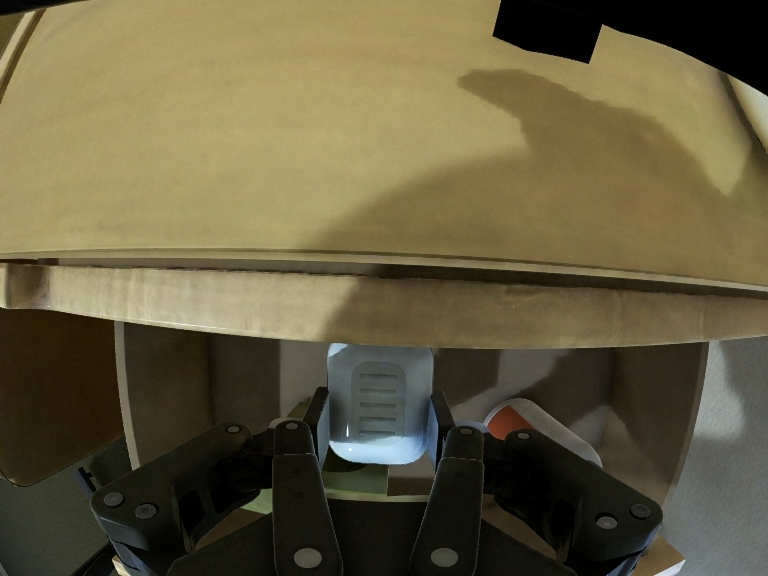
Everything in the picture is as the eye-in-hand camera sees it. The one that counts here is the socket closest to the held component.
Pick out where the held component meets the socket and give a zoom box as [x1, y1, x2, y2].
[210, 176, 610, 576]
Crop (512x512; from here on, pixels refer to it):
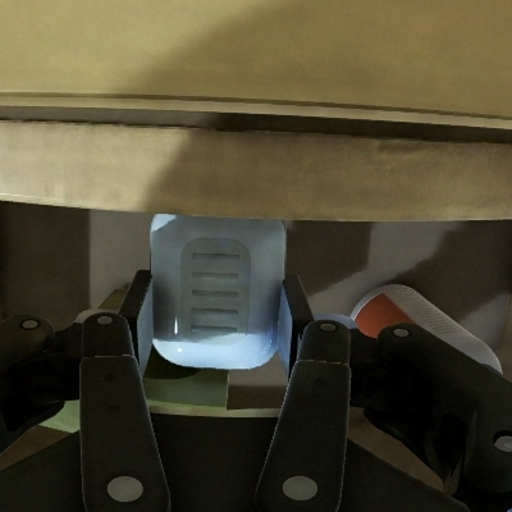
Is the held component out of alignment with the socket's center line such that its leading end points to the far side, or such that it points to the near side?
near side
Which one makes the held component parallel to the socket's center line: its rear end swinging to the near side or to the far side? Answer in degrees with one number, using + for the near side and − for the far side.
4
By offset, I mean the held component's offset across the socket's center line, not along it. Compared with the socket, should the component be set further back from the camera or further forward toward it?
Further back
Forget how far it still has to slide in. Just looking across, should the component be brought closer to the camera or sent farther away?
farther away
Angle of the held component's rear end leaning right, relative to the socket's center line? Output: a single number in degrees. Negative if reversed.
-1
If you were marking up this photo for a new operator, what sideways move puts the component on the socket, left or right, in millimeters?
Left, 27.4 mm
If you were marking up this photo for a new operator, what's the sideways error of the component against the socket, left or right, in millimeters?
Right, 27.4 mm
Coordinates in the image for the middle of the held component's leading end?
x=214, y=366
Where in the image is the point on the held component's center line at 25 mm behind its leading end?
x=216, y=301
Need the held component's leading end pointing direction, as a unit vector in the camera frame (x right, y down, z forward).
[-0.03, 1.00, -0.08]
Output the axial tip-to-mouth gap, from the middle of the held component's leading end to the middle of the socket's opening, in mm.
3.8
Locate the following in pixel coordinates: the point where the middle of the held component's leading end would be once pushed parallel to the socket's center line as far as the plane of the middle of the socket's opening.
x=214, y=375
